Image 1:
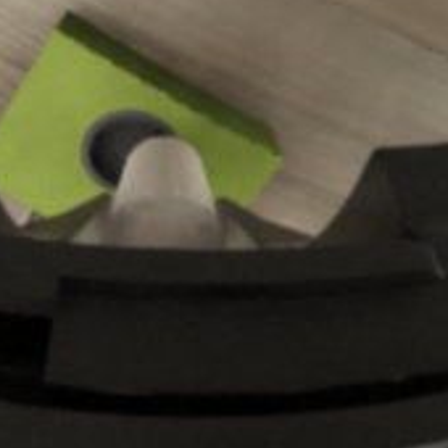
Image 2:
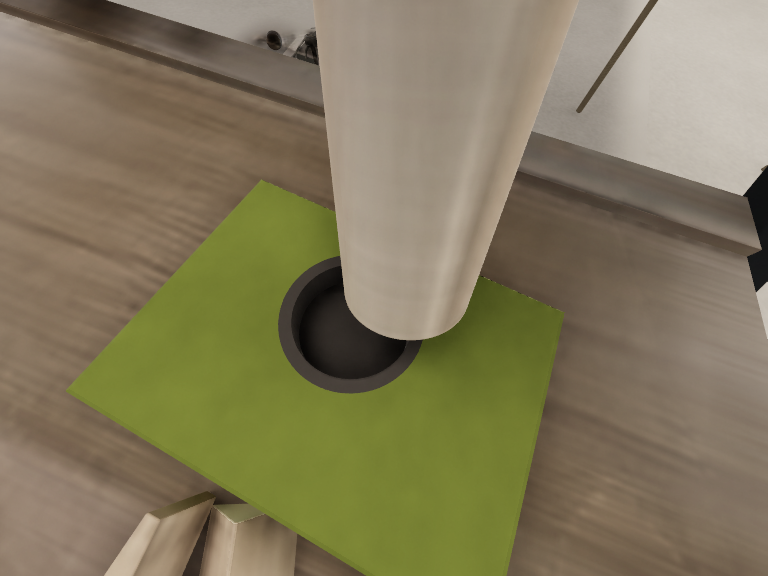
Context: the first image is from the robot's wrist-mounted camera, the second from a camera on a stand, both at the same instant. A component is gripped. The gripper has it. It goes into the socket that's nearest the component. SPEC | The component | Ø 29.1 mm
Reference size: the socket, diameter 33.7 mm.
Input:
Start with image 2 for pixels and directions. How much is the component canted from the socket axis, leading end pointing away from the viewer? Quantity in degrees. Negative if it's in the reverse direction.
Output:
-17
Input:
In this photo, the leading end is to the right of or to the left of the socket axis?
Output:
Right
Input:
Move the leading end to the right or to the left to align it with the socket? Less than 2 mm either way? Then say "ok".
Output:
Left
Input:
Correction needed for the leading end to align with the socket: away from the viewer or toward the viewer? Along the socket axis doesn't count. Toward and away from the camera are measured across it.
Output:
Toward
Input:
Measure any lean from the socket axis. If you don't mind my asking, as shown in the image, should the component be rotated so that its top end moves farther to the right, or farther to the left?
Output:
Its top end should move 4° farther to the right.
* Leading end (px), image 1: [163, 173]
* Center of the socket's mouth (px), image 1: [131, 154]
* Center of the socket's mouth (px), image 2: [353, 316]
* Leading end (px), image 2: [406, 288]
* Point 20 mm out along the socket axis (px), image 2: [350, 285]
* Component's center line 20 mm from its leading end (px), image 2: [414, 216]
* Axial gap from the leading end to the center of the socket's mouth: 16 mm
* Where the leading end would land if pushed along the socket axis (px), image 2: [398, 312]
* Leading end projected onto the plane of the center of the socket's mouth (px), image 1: [163, 154]
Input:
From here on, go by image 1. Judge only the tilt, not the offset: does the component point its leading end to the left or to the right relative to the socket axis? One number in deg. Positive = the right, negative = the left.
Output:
1
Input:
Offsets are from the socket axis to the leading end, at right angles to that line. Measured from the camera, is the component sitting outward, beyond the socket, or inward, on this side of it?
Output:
Inward
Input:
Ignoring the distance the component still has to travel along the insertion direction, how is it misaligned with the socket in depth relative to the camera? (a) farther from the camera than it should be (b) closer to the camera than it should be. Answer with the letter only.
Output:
b
